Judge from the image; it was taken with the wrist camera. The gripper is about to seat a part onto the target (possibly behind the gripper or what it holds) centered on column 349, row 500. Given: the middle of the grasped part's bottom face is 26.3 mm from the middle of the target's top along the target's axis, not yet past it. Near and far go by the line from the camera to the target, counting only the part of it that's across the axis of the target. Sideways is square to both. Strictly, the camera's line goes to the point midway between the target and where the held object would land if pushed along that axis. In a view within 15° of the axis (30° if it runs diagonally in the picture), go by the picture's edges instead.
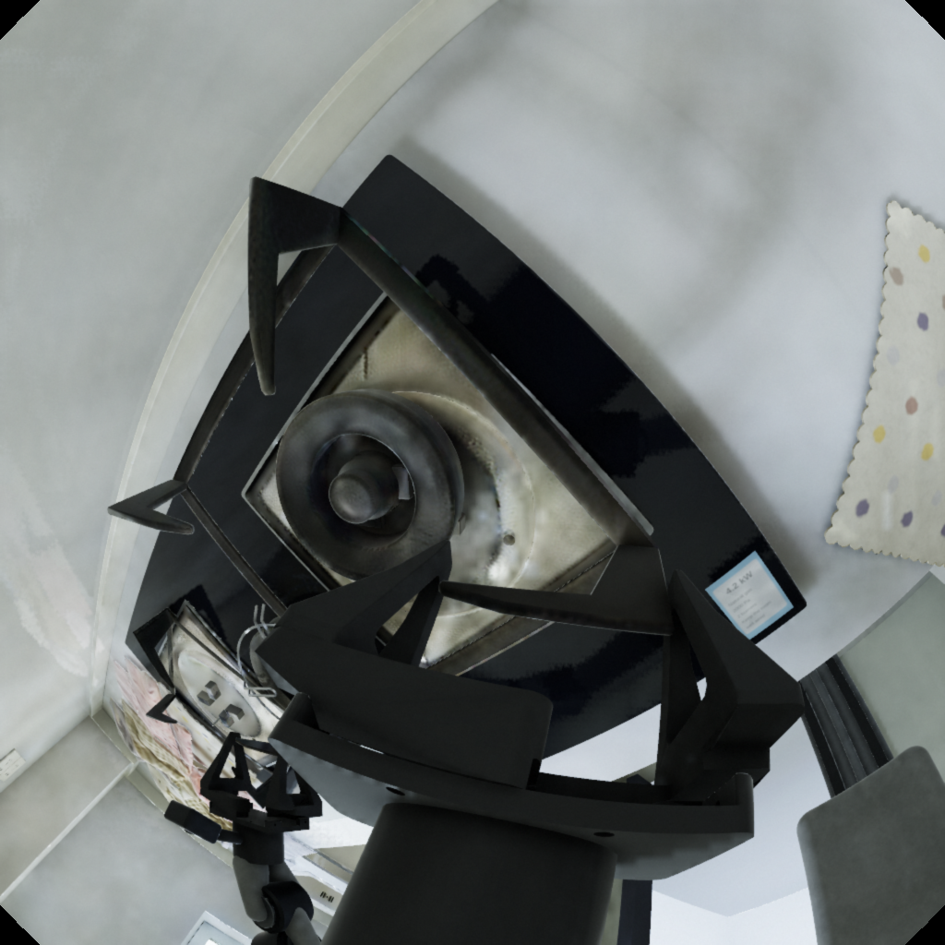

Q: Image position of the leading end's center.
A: (348, 512)
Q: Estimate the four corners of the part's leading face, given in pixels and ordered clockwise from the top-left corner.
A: (338, 203), (662, 551), (378, 714), (172, 481)
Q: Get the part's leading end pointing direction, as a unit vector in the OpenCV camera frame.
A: [0.28, -0.30, 0.91]
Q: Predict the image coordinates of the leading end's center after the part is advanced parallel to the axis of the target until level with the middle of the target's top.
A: (370, 495)
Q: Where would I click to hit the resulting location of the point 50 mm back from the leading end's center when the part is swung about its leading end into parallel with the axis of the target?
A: (295, 554)
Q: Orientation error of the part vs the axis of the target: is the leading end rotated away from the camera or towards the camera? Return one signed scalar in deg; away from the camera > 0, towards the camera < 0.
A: -2
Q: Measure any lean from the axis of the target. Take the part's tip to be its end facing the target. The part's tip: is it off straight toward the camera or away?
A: Toward, by 2°.
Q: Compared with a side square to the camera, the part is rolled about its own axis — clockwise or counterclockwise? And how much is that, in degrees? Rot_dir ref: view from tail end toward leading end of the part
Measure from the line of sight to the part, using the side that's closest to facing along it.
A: Counterclockwise, 8°
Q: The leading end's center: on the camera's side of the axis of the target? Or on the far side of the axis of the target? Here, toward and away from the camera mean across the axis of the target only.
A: Camera's side
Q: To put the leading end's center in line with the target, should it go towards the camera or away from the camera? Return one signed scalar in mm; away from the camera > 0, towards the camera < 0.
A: +14.4
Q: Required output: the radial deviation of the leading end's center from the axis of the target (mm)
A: 15.4 mm
